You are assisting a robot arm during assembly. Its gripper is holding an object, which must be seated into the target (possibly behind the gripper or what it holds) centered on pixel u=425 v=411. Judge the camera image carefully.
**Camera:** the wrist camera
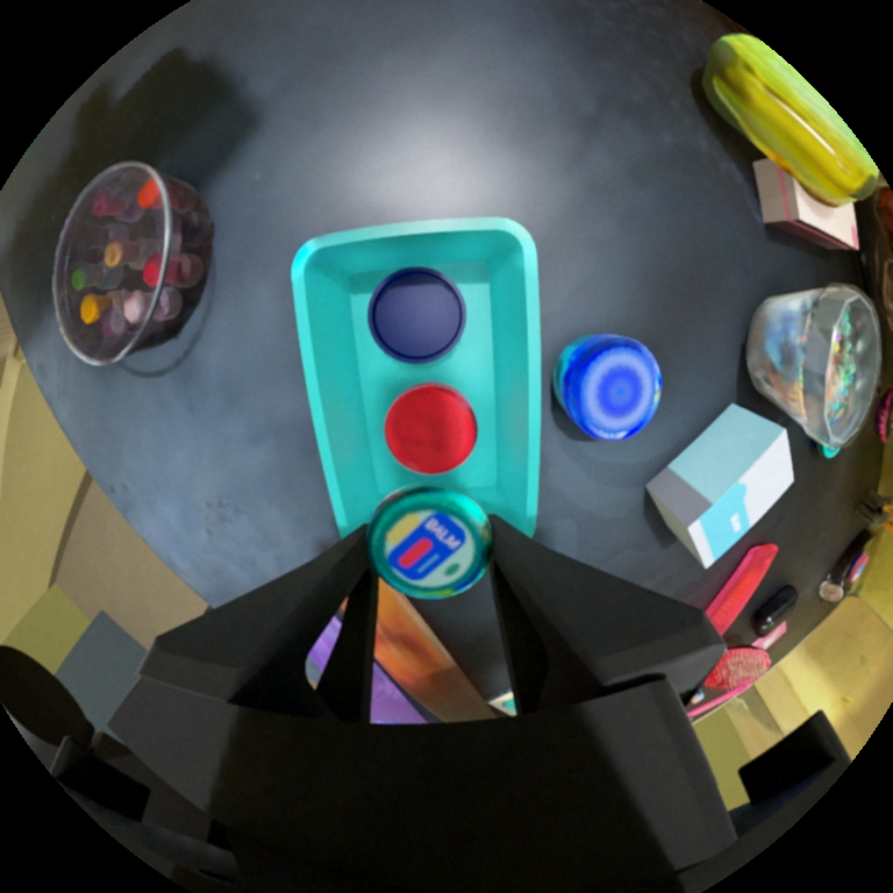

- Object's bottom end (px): [429, 539]
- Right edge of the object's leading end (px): [491, 540]
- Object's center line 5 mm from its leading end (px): [429, 548]
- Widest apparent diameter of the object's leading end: 123 px
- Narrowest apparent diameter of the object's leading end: 107 px
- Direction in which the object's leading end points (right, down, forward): [-0.03, -0.23, 0.97]
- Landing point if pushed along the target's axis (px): [430, 513]

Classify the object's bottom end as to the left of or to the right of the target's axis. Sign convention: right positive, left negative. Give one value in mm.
2.5

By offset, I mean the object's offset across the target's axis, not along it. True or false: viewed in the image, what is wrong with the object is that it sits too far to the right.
True

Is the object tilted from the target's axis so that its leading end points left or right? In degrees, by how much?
Right, 0.7°

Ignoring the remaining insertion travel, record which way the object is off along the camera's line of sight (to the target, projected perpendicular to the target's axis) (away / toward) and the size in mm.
Away, 34.3 mm

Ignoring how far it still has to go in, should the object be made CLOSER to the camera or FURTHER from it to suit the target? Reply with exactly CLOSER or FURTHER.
CLOSER

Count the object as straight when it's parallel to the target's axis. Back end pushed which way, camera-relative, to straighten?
Away from the camera.
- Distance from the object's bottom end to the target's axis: 34.4 mm
